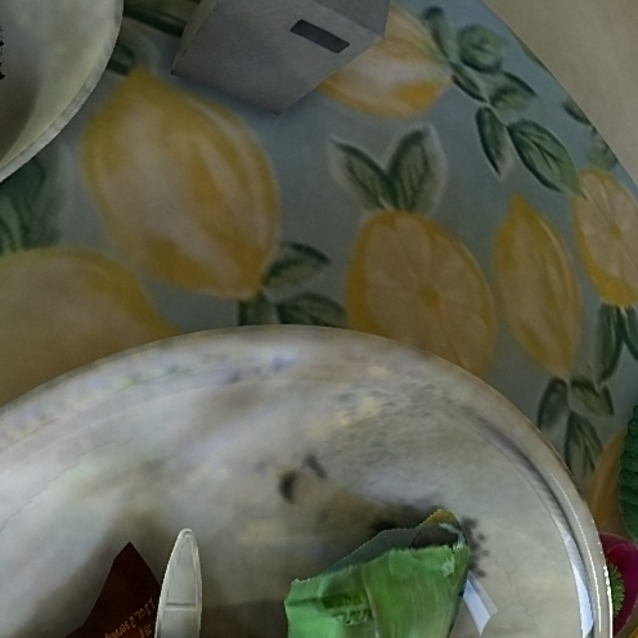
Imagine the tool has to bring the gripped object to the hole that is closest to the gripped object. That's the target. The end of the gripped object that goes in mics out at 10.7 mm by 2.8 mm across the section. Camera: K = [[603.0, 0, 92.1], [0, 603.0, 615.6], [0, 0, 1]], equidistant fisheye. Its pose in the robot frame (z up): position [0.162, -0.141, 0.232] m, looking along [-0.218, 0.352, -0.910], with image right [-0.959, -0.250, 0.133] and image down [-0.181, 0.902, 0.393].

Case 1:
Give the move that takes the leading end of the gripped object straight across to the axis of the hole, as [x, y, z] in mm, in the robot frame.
[0.5, 0.0, 0.4]
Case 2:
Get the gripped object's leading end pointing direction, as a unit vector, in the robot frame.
[0.20, -0.98, -0.03]
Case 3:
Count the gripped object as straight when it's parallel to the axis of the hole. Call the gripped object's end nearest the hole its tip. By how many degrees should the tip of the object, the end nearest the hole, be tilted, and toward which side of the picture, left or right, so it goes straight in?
11° to the right
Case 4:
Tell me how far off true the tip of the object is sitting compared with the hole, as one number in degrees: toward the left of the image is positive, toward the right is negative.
11°
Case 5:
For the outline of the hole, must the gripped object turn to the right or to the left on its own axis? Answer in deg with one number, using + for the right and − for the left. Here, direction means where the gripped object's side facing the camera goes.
6
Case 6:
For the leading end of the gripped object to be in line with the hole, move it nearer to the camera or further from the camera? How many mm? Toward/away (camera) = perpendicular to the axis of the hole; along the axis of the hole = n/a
nearer, 1 mm
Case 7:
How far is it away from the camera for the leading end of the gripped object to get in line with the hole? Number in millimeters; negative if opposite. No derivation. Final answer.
-1
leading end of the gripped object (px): (187, 529)
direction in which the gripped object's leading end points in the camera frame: [0.05, -0.93, -0.36]
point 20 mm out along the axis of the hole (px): (308, 85)
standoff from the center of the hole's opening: 152 mm
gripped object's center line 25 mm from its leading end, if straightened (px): (160, 615)
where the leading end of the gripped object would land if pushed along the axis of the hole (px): (320, 37)
